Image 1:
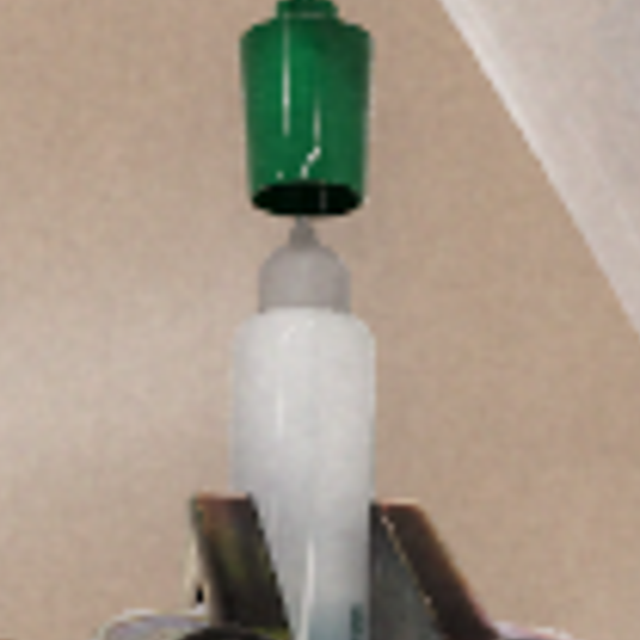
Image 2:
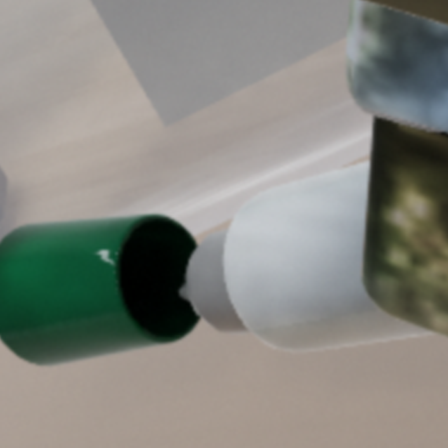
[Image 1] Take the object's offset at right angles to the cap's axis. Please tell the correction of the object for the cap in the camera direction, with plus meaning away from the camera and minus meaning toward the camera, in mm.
-2 mm
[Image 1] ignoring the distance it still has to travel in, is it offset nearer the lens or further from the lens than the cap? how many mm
further from the lens, 2 mm
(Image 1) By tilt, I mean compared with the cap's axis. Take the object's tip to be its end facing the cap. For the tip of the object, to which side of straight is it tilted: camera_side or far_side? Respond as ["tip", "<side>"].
["tip", "far_side"]
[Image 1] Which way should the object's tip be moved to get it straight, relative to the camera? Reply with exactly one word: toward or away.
toward
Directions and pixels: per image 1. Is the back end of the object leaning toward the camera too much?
Yes
